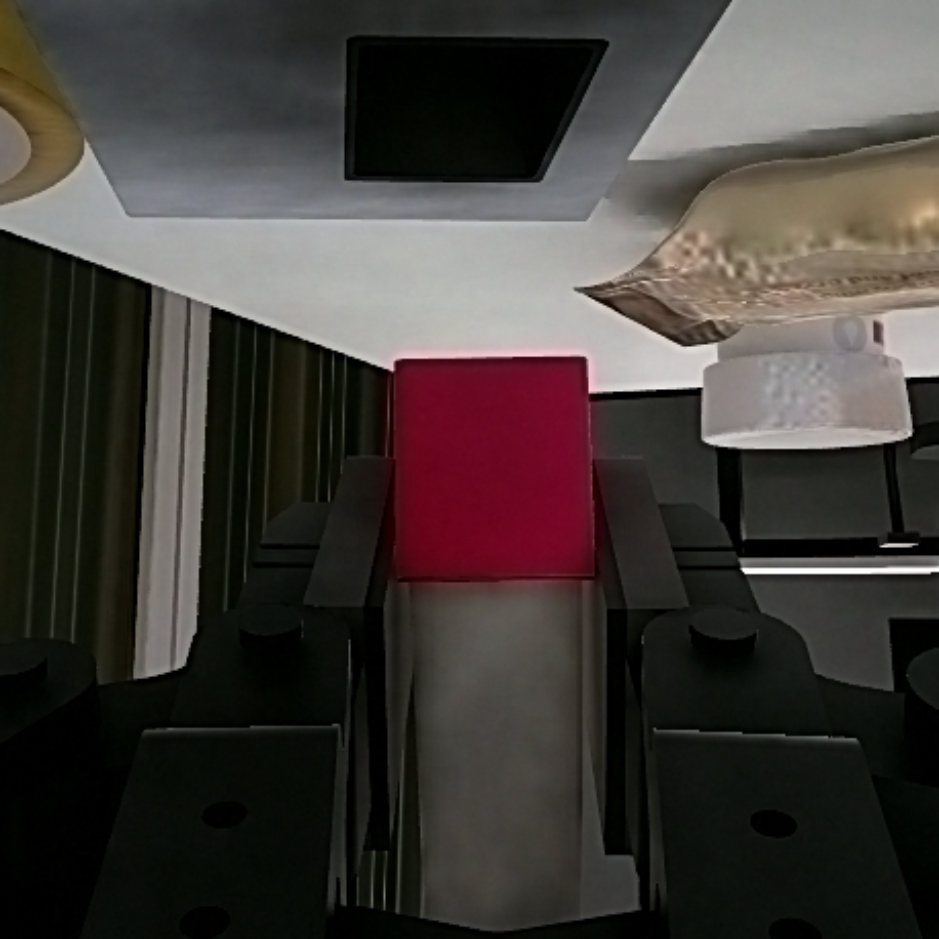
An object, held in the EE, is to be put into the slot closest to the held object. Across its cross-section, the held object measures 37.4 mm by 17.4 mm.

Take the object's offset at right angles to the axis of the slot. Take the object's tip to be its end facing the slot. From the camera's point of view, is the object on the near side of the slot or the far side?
The far side.
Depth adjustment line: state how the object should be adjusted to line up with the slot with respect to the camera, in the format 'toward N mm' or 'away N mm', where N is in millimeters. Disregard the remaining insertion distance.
toward 14.4 mm
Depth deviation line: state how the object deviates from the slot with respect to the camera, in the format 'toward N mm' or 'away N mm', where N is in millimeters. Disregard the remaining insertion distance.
away 14.4 mm
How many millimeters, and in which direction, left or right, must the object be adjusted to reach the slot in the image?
2.8 mm, left
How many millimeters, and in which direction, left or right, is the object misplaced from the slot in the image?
2.8 mm, right
